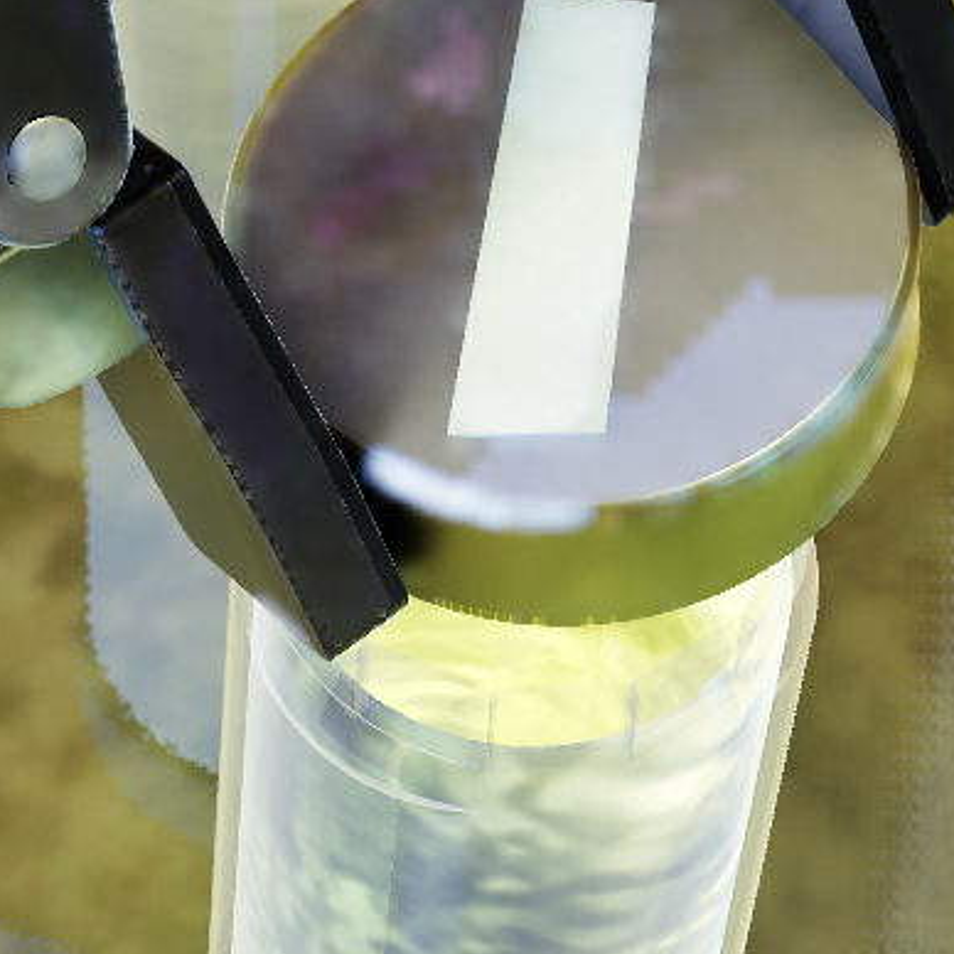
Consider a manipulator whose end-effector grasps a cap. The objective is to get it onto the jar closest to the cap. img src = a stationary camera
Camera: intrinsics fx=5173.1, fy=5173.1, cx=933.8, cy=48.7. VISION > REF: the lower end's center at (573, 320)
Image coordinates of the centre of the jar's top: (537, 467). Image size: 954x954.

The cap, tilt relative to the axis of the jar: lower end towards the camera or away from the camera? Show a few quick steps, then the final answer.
Lower end at (573, 320)
10 mm back along its center line: (568, 240)
If it were straight, that would be at (581, 232)
The difference has a component of 8.5 px towards the camera
At about 12.71 px/mm, that's 8.5 / 12.71 = 0.7 mm
Its tail end leans asin(0.7 / 10) = 4° that way, so its lower end points away from the camera
So: away

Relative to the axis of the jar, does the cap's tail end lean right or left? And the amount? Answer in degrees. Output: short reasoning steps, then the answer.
Lower end at (573, 320)
10 mm back along its center line: (568, 240)
If it were straight, that would be at (581, 232)
The difference has a component of 12.5 px left
At about 15.6 px/mm, that's 12.5 / 15.6 = 0.8 mm
Its tail end leans asin(0.8 / 10) = 5° that way, so its lower end points right
So: 5 degrees left

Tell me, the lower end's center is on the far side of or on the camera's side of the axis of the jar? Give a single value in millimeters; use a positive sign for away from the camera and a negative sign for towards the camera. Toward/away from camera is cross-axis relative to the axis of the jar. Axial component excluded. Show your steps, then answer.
Lower end at (573, 320), jar at (537, 467)
Gap along the axis ≈ 27.8 mm
Pushed straight on, it lands at (554, 544)
Its miss has a component of 75.5 px towards the camera
Scale that way ≈ 12.05 px/mm
Offset = 75.5 / 12.05 = 6.3 mm
So: -6.3
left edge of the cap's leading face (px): (226, 306)
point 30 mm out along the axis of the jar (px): (557, 221)
